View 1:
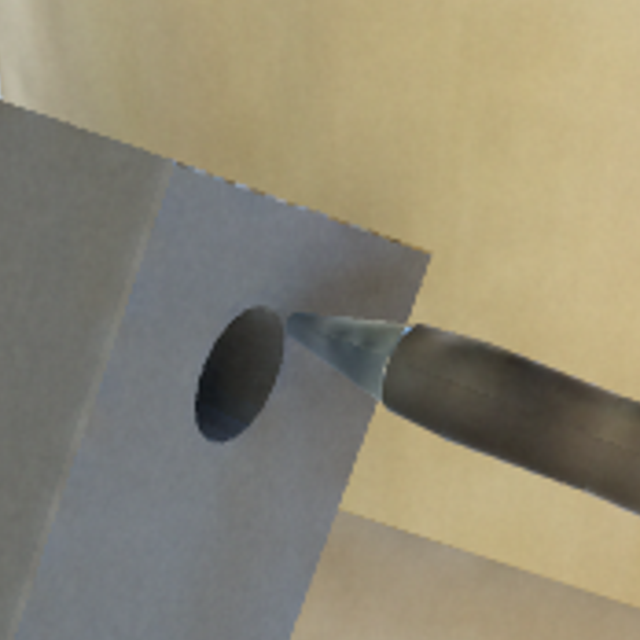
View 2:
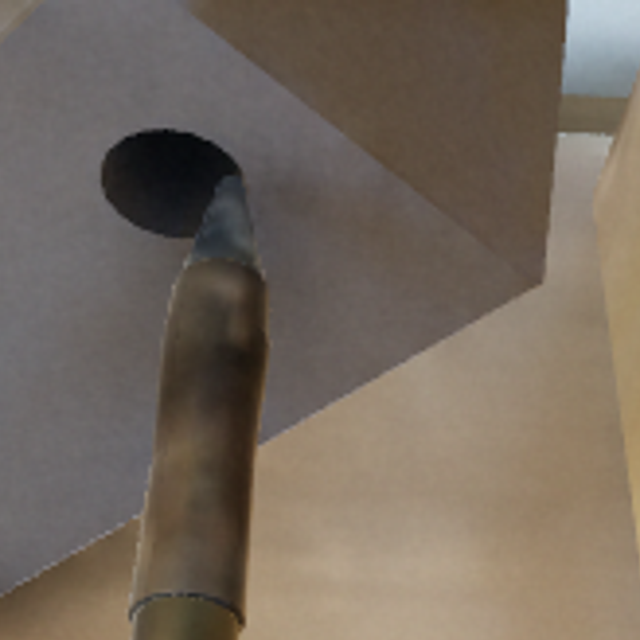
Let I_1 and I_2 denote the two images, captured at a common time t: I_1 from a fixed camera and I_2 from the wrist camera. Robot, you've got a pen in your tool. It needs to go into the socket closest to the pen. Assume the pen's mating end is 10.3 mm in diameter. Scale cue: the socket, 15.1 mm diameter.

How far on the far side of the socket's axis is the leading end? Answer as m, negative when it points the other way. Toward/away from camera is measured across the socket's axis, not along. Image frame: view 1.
0.0016
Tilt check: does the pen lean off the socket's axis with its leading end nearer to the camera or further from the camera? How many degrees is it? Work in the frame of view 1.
Nearer, 5°
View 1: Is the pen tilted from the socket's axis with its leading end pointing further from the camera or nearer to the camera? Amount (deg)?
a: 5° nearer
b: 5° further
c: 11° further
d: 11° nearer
a
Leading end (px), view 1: [290, 322]
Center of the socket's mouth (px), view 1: [241, 375]
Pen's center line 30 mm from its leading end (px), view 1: [565, 428]
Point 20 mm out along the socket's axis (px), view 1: [408, 448]
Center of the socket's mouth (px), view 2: [173, 185]
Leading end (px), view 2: [232, 182]
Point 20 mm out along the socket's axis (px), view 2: [142, 339]
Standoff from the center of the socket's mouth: 0.0020 m
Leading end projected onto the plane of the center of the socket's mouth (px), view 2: [234, 167]
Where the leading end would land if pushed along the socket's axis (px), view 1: [274, 316]
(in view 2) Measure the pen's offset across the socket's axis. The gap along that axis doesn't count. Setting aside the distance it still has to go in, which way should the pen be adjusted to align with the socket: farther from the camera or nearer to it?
Farther
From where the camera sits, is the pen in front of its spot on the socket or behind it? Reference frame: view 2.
in front
